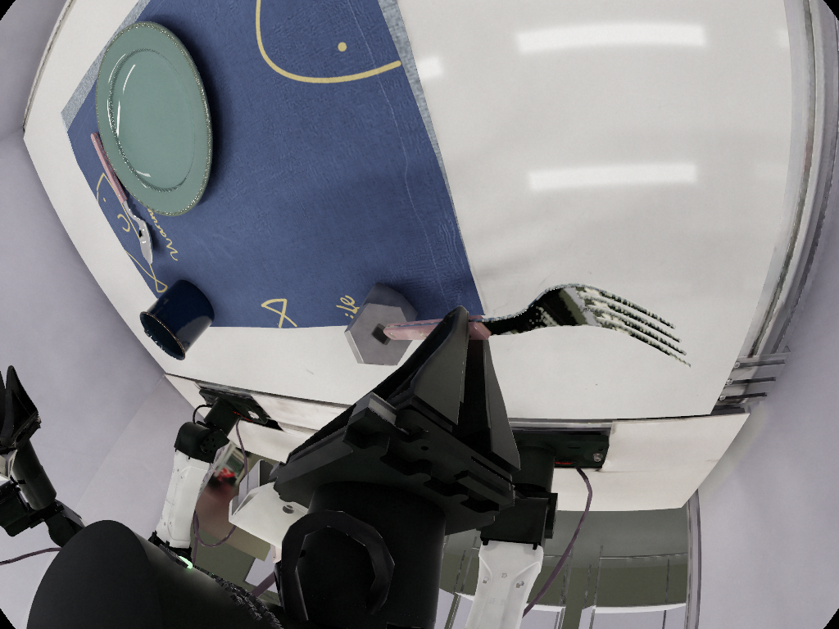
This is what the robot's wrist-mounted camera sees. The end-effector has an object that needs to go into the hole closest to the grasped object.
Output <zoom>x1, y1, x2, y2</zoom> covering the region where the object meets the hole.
<zoom>330, 280, 430, 380</zoom>
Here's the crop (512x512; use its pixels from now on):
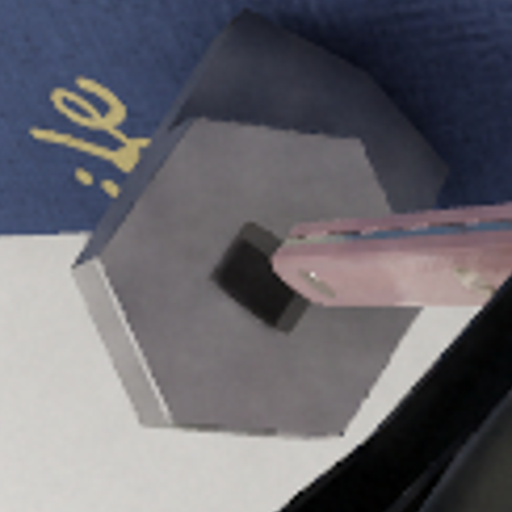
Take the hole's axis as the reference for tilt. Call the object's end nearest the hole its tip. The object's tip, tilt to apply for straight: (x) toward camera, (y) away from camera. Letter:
y
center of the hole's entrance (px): x=268, y=277
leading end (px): x=300, y=265
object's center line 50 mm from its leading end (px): x=457, y=257
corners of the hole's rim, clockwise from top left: x=249, y=215, x=328, y=275, x=287, y=339, x=206, y=279
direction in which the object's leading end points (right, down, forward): [-0.48, 0.06, 0.88]
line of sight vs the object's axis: 24°
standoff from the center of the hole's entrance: 14.1 mm
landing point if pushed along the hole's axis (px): x=271, y=274
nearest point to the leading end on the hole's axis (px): x=296, y=268
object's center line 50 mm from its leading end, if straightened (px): x=427, y=224
